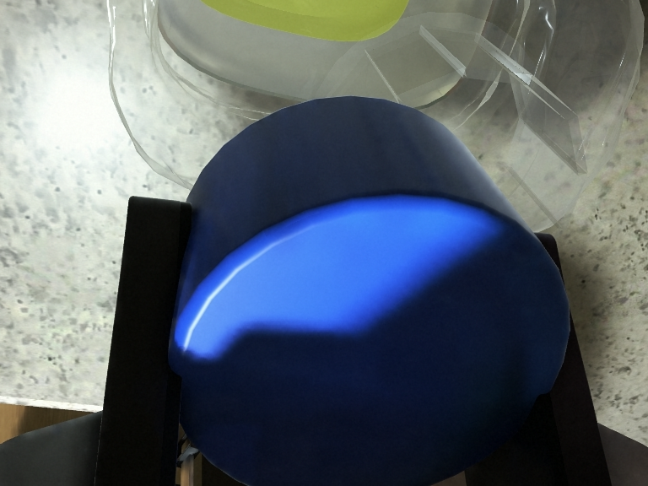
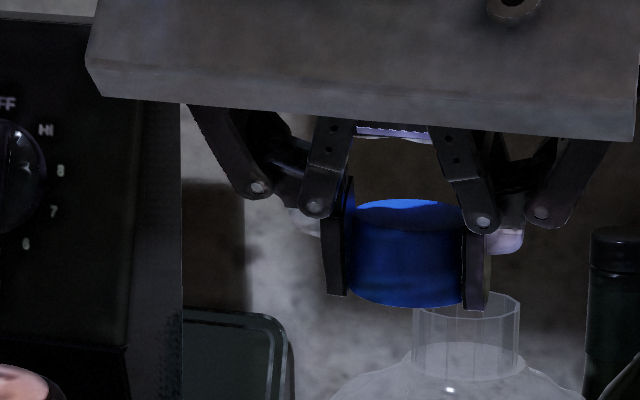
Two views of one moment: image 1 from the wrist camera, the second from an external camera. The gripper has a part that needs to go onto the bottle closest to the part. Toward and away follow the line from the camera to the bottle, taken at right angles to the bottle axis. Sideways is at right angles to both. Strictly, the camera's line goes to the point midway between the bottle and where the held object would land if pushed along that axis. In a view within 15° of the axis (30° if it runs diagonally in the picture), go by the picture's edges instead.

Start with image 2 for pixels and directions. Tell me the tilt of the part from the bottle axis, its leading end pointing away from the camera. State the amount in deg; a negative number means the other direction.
+1.0

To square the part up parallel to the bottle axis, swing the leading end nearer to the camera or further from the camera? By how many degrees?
nearer, 1.0°

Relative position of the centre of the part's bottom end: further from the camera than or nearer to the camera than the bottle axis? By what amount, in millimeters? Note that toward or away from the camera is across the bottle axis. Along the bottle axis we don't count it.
nearer, 4.5 mm

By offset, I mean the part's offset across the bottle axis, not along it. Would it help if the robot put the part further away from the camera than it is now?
Yes

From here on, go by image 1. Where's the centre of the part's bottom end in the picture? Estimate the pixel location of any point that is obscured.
(337, 242)

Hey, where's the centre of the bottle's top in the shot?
(464, 193)

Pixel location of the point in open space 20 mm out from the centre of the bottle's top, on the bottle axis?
(517, 271)

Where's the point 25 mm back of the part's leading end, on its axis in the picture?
(376, 370)

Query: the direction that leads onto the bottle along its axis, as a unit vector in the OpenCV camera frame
[-0.13, -0.52, 0.84]

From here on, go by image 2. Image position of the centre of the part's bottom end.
(411, 290)

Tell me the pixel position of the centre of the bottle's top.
(466, 303)

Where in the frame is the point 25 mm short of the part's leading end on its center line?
(414, 218)

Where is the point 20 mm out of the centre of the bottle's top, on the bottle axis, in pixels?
(469, 246)

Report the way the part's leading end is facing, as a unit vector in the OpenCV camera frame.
[-0.03, 0.97, 0.26]

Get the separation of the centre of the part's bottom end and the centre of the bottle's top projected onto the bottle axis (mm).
5.3 mm

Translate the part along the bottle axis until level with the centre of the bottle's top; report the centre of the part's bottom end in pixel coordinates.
(410, 305)

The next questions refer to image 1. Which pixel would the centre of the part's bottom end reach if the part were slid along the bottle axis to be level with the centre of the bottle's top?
(331, 222)
